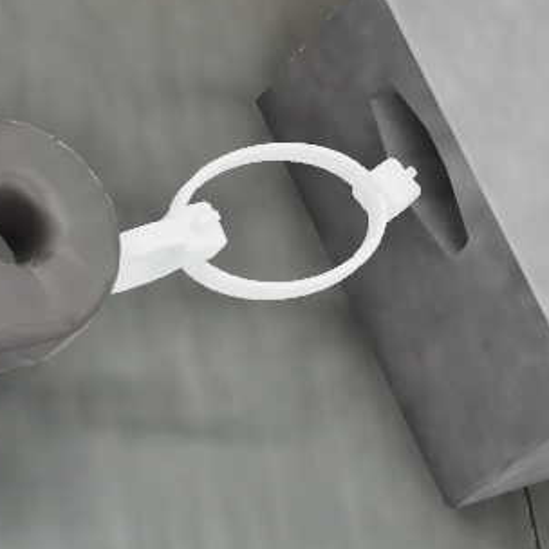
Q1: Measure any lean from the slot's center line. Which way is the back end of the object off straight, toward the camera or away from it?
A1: Toward the camera, by 2.3°.

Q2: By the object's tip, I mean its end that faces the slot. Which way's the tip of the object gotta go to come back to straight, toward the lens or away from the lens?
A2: Toward

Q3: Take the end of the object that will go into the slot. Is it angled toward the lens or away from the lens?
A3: Away from the lens

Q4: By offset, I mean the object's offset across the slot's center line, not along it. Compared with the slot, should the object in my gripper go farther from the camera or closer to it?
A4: It should go closer to the camera.

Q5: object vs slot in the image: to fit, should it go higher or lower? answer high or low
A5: high
